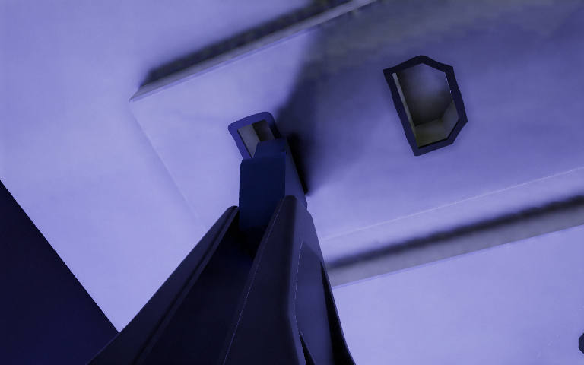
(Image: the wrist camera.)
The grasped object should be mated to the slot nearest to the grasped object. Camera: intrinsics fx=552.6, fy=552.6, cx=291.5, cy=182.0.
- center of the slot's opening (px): (268, 159)
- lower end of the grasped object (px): (283, 174)
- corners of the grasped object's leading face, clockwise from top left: (257, 142), (286, 136), (307, 204), (280, 209)
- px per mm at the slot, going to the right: 4.4
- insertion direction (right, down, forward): [0.11, -0.52, 0.85]
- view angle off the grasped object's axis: 33°
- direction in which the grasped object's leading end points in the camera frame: [0.10, -0.54, 0.84]
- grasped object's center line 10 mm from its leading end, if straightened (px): (277, 198)
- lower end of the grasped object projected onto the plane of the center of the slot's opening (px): (284, 169)

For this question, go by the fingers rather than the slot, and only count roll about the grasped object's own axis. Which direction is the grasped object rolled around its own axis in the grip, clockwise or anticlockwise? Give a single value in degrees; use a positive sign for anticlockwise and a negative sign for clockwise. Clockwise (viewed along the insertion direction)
-1

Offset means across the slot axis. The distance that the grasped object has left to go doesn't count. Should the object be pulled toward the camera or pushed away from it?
pulled

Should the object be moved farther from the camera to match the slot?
No

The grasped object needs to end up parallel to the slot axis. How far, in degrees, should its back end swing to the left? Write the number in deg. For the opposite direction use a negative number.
+1

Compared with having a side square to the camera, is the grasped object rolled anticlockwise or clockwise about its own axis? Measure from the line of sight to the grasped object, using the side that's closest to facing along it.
anticlockwise

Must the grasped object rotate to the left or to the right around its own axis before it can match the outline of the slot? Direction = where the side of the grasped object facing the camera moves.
left
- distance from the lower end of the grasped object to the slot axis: 4 mm
